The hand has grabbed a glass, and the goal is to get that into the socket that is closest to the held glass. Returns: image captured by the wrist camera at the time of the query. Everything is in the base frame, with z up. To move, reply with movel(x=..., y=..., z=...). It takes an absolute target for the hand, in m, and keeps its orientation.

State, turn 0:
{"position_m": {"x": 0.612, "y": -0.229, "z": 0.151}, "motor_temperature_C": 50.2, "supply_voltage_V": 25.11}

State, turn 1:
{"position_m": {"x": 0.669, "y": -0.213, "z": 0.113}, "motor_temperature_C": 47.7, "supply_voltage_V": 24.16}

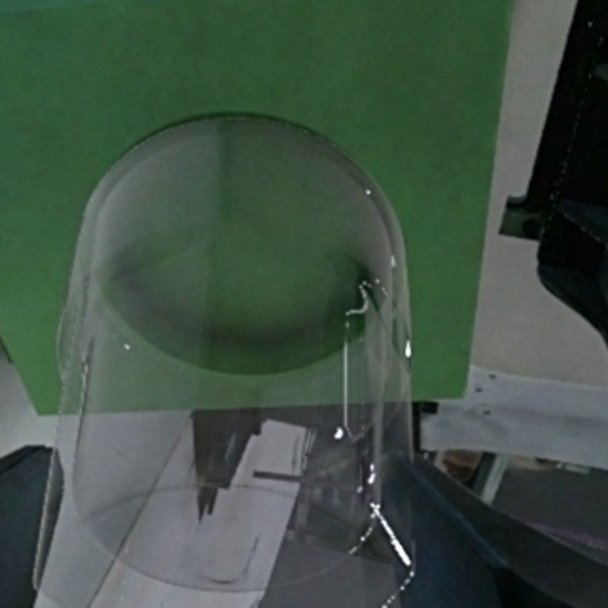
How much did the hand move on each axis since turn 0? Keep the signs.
{"x": 0.057, "y": 0.016, "z": -0.038}
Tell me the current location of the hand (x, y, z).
{"x": 0.669, "y": -0.213, "z": 0.113}
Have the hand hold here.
movel(x=0.669, y=-0.213, z=0.113)
